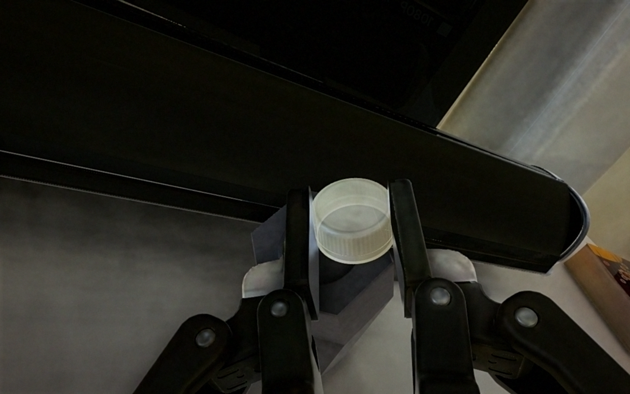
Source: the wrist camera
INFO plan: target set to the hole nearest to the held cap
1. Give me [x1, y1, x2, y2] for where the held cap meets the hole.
[240, 140, 480, 380]
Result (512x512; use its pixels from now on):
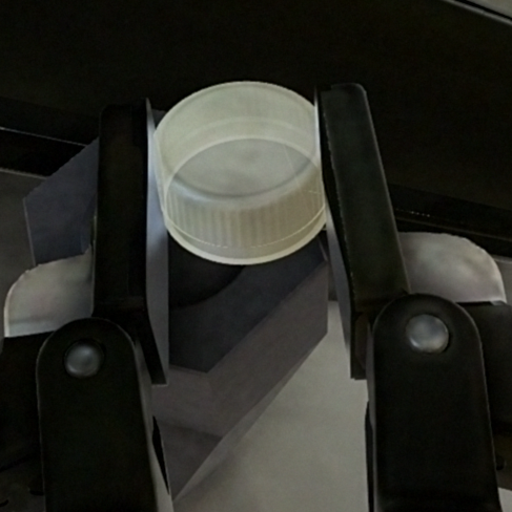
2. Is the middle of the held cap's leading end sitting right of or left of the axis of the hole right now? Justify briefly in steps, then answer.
Leading end at [245, 196], hole at [167, 227]
Gap along the axis ≈ 5.9 mm
Pushed straight in, it lands at [247, 215]
Its miss has a component of 80.6 px right
Scale that way ≈ 6.23 px/mm
Offset = 80.6 / 6.23 = 12.9 mm
Final answer: Right
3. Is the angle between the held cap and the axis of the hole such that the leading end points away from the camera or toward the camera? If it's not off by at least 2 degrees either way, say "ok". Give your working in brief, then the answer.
If it were straight, the held cap would be seen about 31° from end-on
It's seen about 42° from end-on
Its tail end leans 42 - 31 = 11° away from the camera, so its leading end points toward the camera
Final answer: Toward
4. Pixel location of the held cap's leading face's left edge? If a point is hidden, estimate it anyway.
[160, 211]
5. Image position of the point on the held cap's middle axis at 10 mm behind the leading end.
[240, 151]
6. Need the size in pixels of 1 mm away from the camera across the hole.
5.4
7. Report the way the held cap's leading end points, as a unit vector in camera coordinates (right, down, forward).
[0.14, 0.71, 0.69]
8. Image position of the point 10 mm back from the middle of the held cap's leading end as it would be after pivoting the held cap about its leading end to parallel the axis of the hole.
[241, 161]
